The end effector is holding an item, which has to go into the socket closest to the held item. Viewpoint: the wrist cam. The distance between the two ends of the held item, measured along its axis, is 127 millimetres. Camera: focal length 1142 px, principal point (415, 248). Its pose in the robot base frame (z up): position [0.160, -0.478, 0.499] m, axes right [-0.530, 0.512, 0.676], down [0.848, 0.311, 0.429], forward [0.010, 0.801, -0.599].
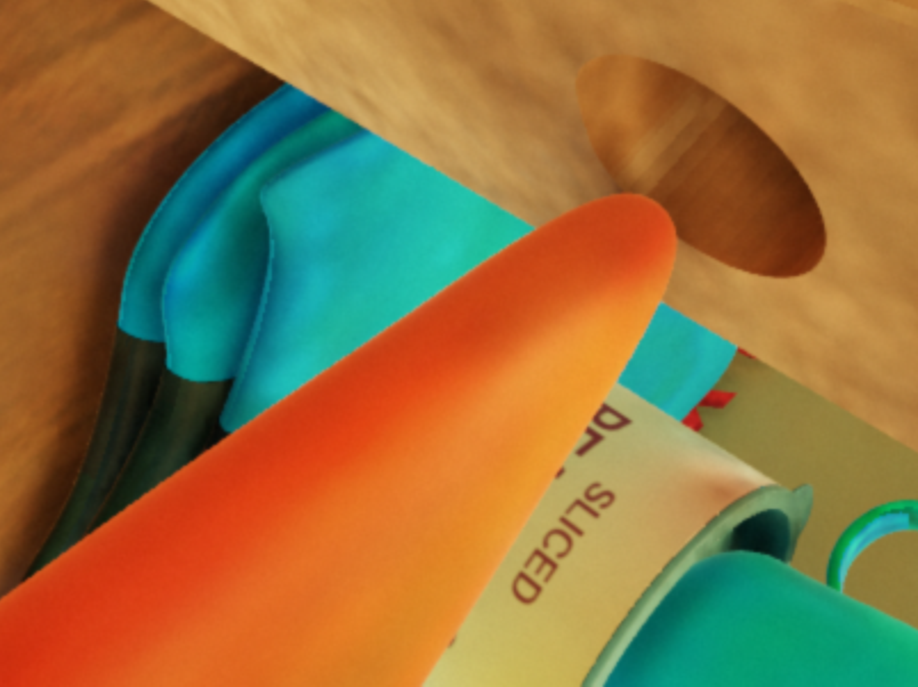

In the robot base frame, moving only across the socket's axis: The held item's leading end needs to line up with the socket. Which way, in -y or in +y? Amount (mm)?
-y, 6.2 mm
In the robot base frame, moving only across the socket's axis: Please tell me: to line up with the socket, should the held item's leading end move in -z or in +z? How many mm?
+z, 3.7 mm
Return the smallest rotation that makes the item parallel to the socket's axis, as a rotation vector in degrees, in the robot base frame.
[-1, -2, 1]
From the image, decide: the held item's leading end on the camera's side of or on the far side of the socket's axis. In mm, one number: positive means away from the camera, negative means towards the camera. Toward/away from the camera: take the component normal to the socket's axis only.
+7.5
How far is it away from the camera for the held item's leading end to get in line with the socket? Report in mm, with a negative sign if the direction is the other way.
-7.5
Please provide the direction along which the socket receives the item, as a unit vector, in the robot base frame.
[-0.94, 0.33, 0.00]
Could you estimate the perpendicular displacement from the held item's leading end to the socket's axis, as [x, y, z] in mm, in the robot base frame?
[-2.1, -6.2, 3.7]
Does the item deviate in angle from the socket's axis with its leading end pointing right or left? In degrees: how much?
right, 3°
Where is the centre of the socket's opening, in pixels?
(691, 170)
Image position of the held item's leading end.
(659, 209)
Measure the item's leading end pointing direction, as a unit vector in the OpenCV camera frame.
[0.71, -0.67, 0.24]
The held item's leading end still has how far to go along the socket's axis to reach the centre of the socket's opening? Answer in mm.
0.0 mm
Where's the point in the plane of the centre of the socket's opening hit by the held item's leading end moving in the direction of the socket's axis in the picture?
(659, 208)
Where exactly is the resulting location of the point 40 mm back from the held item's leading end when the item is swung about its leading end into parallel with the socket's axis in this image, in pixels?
(252, 666)
